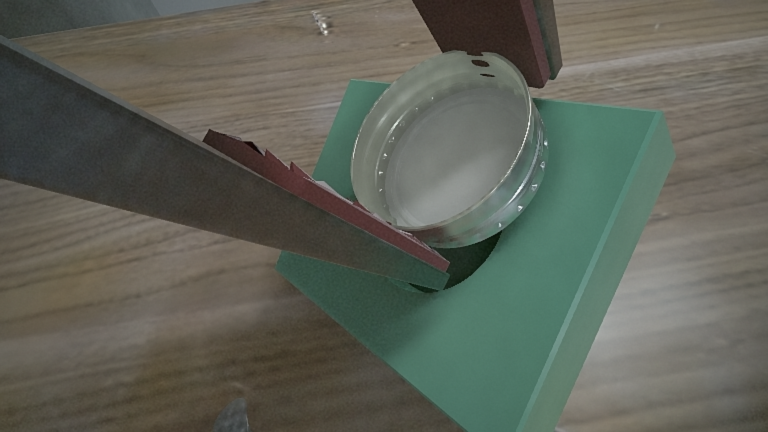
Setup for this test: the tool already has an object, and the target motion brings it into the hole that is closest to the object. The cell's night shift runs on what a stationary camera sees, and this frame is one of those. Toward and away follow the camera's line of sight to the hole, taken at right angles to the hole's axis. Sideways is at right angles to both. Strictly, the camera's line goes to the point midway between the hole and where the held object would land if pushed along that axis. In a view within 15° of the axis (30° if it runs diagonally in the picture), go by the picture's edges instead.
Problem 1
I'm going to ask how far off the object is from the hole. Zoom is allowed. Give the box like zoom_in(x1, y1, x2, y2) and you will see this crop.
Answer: zoom_in(260, 0, 670, 410)
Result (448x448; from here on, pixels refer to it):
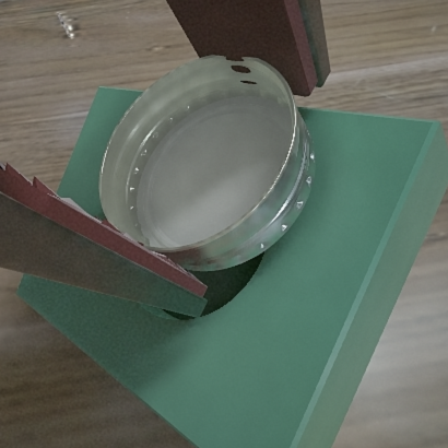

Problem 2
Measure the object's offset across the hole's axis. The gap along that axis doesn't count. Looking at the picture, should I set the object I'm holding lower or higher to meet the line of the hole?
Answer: lower

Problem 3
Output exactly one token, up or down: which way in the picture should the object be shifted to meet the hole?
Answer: down

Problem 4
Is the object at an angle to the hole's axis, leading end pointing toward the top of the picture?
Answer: no

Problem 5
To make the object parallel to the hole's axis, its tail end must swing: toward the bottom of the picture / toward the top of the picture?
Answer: down

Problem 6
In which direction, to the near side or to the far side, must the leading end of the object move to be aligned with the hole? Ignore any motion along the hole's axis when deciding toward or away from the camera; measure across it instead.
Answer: far side

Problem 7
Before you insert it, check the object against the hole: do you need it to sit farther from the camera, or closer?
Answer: Farther

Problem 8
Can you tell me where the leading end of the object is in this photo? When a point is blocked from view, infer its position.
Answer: [216, 181]

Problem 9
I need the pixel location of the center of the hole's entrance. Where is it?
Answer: [182, 226]

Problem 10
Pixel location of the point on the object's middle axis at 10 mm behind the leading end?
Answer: [193, 157]

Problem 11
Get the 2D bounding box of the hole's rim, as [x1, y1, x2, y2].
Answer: [115, 140, 271, 319]

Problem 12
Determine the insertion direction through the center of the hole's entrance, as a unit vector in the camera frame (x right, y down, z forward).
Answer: [0.65, 0.23, 0.73]

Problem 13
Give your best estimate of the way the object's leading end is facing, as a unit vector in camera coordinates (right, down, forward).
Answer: [0.57, 0.34, 0.74]

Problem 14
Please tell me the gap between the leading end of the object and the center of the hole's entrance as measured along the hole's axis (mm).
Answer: 5.1 mm

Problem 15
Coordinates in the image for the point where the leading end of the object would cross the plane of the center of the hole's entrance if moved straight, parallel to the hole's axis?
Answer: [229, 189]

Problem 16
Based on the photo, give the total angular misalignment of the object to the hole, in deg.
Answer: 7.6°
